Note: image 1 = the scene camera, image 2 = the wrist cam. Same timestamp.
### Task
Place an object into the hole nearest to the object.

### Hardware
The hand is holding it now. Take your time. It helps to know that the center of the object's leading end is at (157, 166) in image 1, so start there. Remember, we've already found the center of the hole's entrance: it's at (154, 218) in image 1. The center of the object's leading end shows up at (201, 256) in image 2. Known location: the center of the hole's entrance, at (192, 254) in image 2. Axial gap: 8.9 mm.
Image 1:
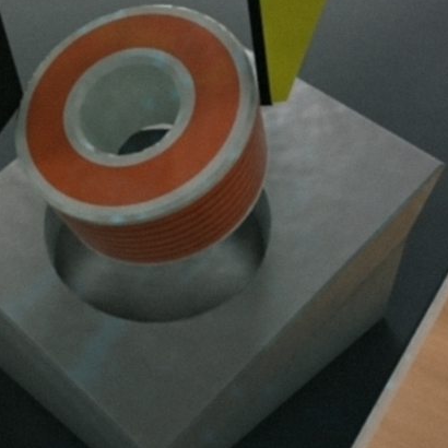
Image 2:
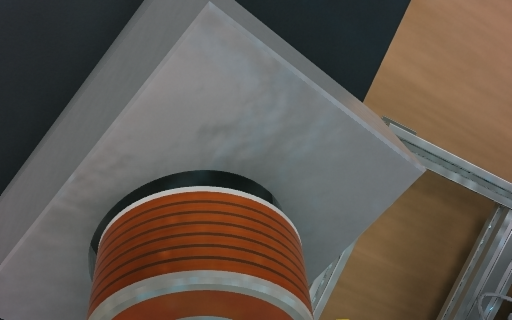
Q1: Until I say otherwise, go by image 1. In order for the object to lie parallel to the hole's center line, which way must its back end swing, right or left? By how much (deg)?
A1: 11.6 degrees right
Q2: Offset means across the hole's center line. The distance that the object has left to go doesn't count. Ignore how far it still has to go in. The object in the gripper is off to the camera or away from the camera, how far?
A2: Away from the camera, 7.0 mm.
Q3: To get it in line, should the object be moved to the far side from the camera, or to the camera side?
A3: To the camera side, 7.0 mm.
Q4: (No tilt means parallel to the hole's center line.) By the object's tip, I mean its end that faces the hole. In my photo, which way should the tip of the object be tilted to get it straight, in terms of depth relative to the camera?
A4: Toward the camera
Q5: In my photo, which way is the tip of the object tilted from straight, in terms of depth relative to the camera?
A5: Away from the camera
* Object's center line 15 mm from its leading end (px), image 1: (139, 129)
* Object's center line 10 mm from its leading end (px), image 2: (201, 294)
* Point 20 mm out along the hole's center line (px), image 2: (209, 317)
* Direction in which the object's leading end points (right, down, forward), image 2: [-0.07, -0.66, 0.75]
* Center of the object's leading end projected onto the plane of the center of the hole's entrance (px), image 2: (194, 230)
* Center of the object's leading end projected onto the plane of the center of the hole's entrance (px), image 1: (159, 190)
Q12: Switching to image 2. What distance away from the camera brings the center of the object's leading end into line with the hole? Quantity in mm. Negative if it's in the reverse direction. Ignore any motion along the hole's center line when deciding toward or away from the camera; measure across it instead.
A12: +6.9
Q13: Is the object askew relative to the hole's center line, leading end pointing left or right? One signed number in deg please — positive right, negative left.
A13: +11.9
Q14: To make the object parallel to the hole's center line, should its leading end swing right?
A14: No
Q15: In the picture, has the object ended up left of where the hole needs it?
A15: No
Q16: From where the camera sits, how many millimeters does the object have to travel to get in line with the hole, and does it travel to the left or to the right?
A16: 1.8 mm, to the left
